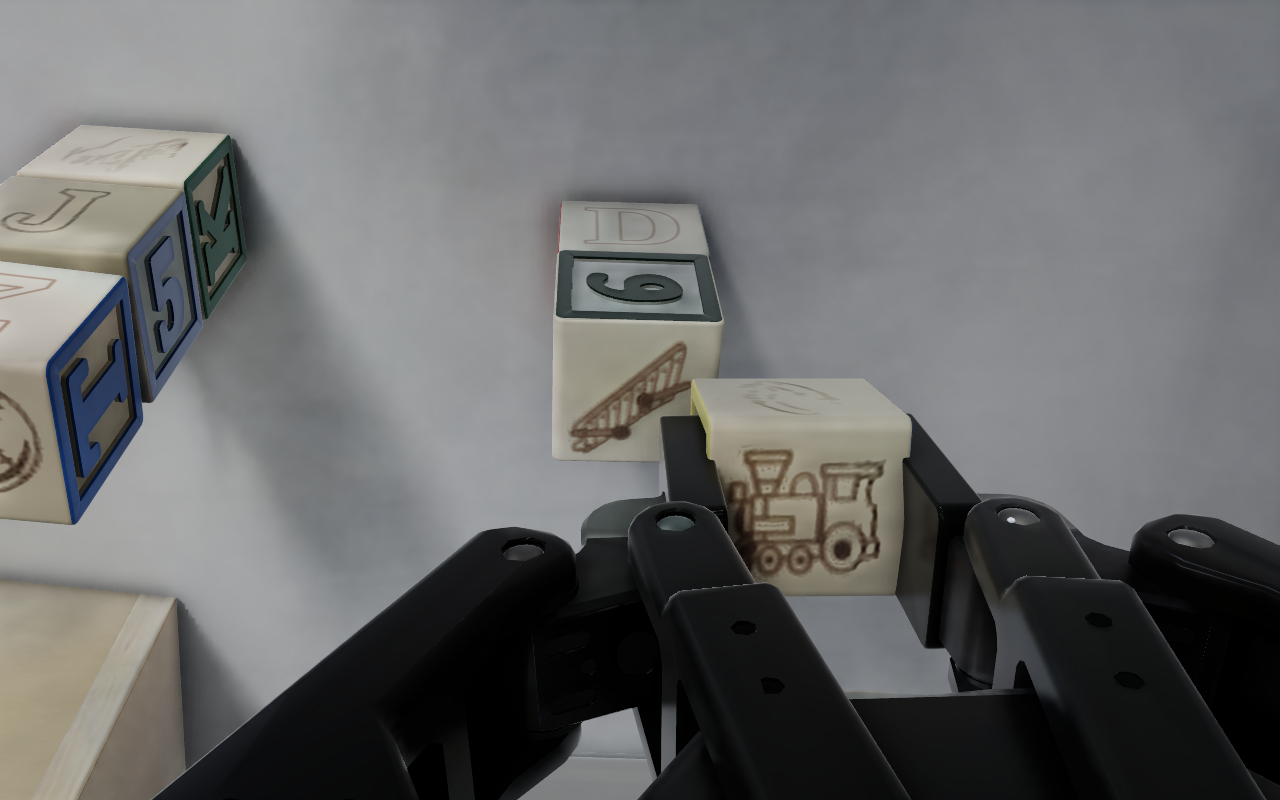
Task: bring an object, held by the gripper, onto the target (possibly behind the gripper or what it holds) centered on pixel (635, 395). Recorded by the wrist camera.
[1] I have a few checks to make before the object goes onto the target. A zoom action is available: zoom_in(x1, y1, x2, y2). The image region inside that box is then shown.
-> zoom_in(330, 100, 1030, 800)
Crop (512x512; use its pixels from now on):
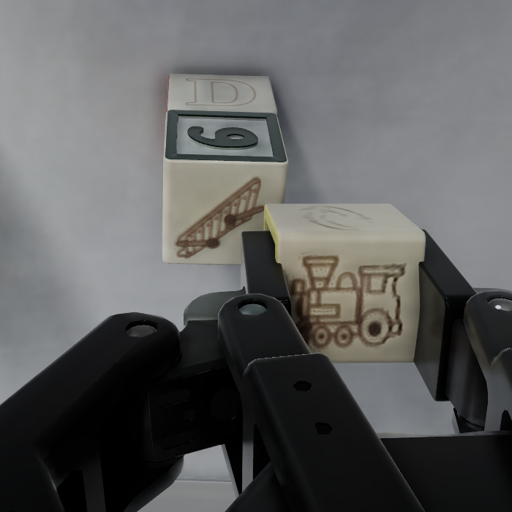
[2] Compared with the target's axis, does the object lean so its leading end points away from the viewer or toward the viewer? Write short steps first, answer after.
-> If it were straight, the object would be seen about 37° from end-on
It's seen about 19° from end-on
Its back end leans 37 - 19 = 18° toward the viewer, so its leading end points away from the viewer
Answer: Away
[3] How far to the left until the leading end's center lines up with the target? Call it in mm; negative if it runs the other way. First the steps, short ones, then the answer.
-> Leading end at (325, 260), target at (223, 215)
Gap along the axis ≈ 12.0 mm
Pushed straight on, it lands at (317, 232)
Its miss has a component of 90.2 px to the right
Scale that way ≈ 4.0 px/mm
Offset = 90.2 / 4.0 = 22.6 mm
Answer: 22.6
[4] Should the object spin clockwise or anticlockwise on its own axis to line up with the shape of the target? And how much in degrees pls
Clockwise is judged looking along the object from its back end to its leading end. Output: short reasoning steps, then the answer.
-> Across its leading end, its midline runs from (262, 260) to (387, 259)
Matched to the target, that would run from (262, 258) to (386, 261)
So it's rolled about 2° anticlockwise
Answer: 2 degrees clockwise
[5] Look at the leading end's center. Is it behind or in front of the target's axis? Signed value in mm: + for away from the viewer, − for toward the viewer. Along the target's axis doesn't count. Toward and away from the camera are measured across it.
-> 9.7
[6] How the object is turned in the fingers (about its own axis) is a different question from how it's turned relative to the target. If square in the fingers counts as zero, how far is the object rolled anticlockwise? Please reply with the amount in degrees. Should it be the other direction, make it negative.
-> -1
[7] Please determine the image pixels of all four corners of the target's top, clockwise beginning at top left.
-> (163, 159), (289, 162), (277, 267), (162, 265)
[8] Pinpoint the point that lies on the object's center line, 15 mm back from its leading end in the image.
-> (336, 279)
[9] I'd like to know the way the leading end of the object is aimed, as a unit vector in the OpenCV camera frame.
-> [-0.04, -0.23, 0.97]
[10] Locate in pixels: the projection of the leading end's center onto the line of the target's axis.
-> (225, 243)
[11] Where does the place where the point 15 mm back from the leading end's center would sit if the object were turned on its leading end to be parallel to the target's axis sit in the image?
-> (335, 299)
